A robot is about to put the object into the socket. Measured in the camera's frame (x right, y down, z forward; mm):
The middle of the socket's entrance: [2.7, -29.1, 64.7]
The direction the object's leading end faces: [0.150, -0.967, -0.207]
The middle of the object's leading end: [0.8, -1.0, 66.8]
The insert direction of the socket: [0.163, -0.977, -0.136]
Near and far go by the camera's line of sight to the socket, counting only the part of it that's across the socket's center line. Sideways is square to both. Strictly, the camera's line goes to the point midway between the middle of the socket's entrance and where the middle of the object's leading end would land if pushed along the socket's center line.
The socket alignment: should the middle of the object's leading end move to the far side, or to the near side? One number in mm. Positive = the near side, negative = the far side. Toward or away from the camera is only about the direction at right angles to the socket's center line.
-2

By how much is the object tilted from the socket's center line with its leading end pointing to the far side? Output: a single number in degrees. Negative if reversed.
-4

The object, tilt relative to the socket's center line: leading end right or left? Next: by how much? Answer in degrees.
Left, 1°

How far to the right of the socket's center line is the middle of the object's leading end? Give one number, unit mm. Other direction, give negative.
+3
